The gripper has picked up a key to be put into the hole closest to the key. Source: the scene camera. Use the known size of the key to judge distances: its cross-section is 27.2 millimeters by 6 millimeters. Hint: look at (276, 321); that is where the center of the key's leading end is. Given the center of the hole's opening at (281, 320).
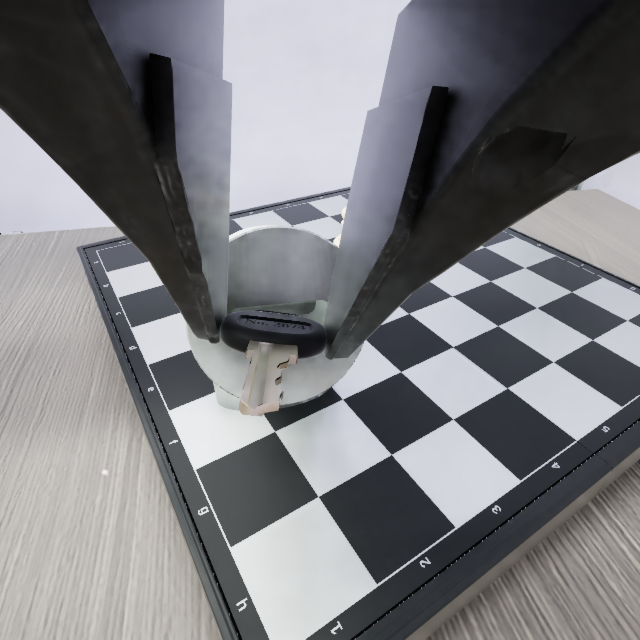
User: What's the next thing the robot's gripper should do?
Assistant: Swing the key's tail end 7 degrees to the right, pivoting on its leading end. Roll it 11 degrees anticlockwise, as seen from its tail end. Shift the key 1.6 mm to the right. Then slide it straight in.
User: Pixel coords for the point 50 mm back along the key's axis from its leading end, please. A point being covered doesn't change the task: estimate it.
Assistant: (268, 379)
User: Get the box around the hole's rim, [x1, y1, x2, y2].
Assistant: [227, 299, 332, 340]
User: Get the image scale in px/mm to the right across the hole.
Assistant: 3.4
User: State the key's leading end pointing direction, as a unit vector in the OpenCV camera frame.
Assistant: [-0.07, -0.20, 0.98]
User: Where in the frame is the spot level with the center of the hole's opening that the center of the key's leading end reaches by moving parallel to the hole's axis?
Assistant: (275, 320)
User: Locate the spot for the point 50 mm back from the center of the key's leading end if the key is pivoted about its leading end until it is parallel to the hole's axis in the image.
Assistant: (304, 381)
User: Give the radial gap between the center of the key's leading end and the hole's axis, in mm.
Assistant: 1.6 mm
